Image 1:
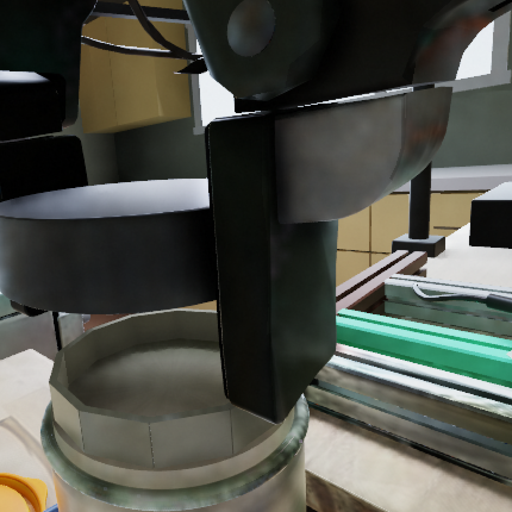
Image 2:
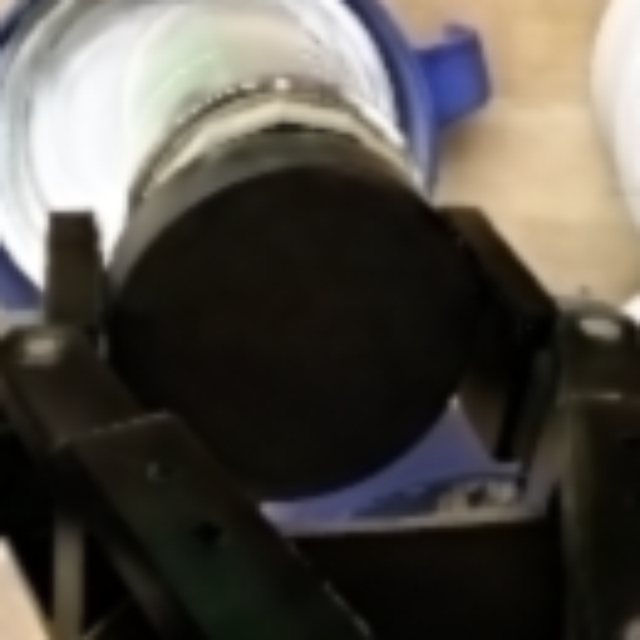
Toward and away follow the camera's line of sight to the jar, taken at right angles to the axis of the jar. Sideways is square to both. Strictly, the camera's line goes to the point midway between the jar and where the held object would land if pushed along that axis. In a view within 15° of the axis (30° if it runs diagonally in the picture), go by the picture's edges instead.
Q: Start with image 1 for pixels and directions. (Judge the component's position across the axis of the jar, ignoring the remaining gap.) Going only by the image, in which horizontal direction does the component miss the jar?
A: Leftward
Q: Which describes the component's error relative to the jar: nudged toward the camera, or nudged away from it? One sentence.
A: It's nudged away from the camera.
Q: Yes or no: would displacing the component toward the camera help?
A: Yes
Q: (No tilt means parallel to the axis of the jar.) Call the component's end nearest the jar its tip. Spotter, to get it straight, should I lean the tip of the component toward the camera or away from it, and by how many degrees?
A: Toward the camera, 3°
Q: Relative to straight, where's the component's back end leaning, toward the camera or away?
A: It's leaning toward the camera.
